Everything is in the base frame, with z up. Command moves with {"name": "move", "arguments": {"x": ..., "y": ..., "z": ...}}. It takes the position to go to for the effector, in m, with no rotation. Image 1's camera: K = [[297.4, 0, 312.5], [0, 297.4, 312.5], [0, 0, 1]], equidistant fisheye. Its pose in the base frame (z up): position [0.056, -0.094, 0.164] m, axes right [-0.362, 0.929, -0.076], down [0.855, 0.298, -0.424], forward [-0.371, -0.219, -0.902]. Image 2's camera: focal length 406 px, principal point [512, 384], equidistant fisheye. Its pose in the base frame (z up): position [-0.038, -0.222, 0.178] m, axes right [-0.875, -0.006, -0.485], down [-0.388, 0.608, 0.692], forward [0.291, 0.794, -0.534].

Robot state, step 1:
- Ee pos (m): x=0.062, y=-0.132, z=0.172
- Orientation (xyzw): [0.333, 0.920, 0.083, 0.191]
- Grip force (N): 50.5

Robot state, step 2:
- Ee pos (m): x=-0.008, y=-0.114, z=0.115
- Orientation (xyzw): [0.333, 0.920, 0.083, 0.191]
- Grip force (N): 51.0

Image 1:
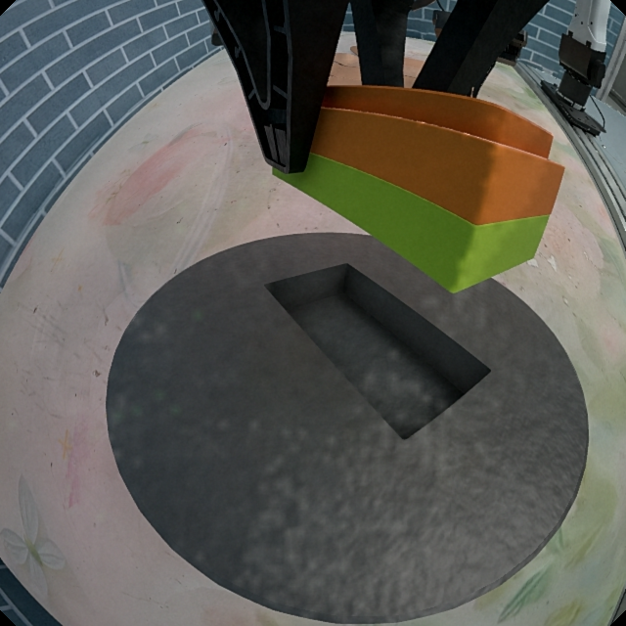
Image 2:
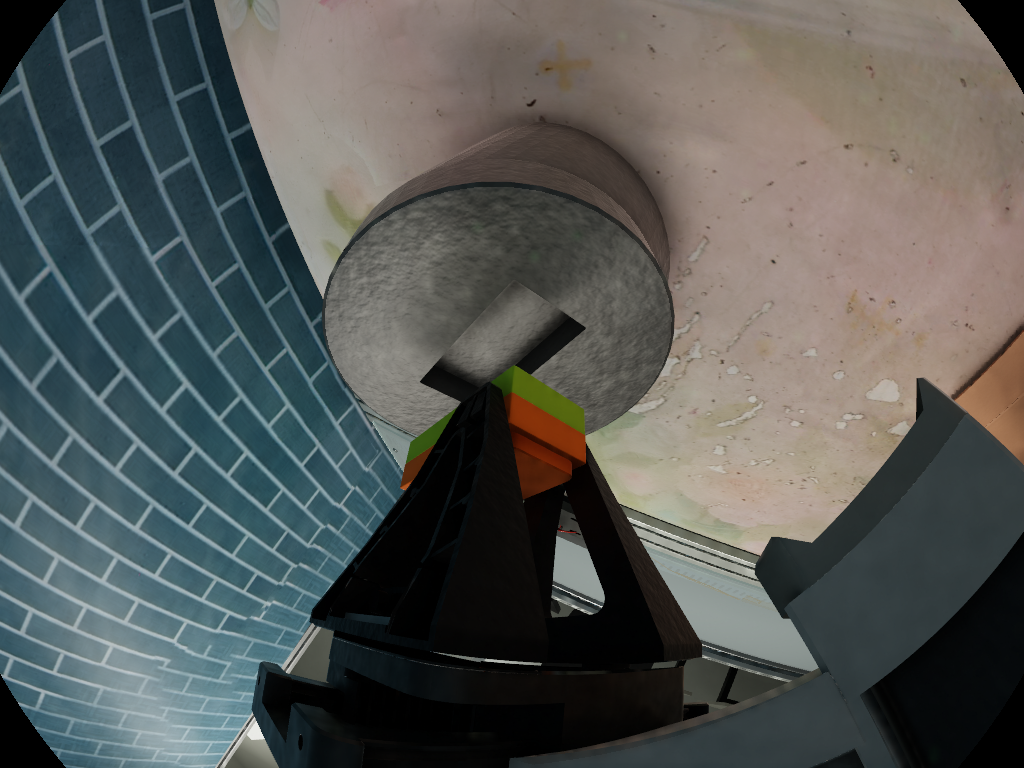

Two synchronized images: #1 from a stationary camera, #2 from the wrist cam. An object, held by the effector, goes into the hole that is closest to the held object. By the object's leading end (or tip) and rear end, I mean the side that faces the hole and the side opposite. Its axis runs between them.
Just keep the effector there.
{"name": "move", "arguments": {"x": -0.008, "y": -0.114, "z": 0.115}}
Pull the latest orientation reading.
[0.333, 0.920, 0.083, 0.191]
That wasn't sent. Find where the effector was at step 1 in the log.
x=0.062, y=-0.132, z=0.172
